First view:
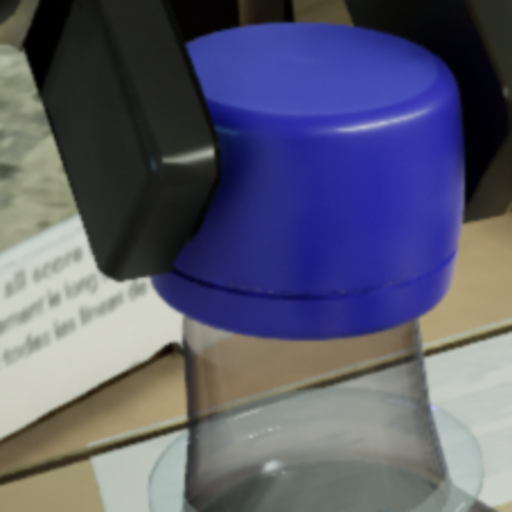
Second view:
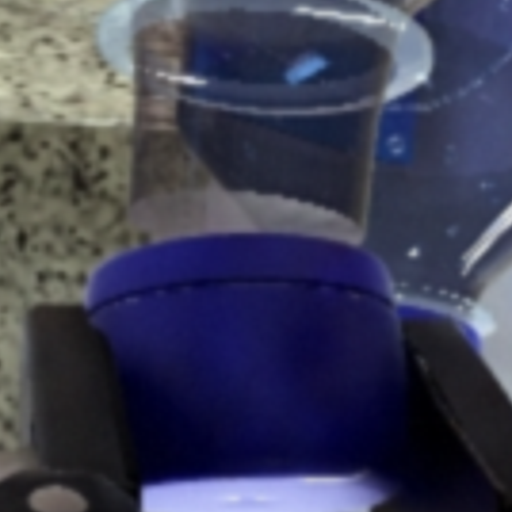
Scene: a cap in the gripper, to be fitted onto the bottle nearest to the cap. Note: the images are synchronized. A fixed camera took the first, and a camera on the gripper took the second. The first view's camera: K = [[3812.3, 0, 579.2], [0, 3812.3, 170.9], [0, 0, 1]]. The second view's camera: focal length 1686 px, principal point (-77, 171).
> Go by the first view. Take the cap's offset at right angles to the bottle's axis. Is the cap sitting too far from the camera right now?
No

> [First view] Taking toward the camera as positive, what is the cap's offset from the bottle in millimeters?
1.5 mm

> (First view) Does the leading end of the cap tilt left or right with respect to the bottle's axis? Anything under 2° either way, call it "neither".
Left

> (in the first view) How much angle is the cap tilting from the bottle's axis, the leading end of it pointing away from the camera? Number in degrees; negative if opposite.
-5

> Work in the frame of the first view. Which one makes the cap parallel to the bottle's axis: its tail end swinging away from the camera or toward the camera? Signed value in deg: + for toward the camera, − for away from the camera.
5
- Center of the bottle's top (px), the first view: (299, 314)
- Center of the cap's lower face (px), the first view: (301, 281)
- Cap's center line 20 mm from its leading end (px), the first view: (304, 85)
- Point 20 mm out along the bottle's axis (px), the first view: (280, 129)
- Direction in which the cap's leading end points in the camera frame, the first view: [-0.04, 0.93, 0.37]
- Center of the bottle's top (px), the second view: (243, 227)
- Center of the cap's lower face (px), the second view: (235, 275)
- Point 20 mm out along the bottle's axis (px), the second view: (223, 430)
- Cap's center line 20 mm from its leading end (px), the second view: (245, 480)
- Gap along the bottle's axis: 4.4 mm
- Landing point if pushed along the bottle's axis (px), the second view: (239, 231)
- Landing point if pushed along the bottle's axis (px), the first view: (305, 321)

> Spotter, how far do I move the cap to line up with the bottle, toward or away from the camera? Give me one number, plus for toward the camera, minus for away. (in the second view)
+1.6 mm
